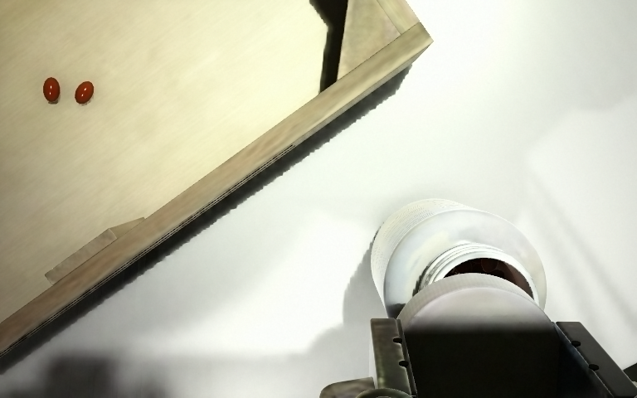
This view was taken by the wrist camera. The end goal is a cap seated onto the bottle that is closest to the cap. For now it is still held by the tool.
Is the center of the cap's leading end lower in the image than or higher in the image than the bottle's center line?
Lower

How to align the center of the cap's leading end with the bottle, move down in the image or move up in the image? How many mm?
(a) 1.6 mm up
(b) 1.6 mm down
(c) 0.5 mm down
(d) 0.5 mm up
a

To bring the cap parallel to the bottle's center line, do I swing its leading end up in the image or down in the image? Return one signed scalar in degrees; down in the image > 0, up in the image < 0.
5

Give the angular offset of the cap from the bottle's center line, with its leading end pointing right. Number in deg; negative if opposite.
1
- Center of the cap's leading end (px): (469, 351)
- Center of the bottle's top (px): (483, 308)
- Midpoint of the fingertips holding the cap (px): (470, 356)
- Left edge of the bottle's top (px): (426, 308)
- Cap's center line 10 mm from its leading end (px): (478, 367)
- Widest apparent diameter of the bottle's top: 114 px
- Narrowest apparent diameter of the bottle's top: 110 px
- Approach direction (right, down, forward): [0.00, -0.07, 1.00]
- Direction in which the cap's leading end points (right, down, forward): [0.01, -0.16, 0.99]
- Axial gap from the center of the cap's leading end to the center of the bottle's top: 39.7 mm
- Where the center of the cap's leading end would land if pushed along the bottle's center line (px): (440, 313)
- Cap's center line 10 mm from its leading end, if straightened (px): (479, 363)
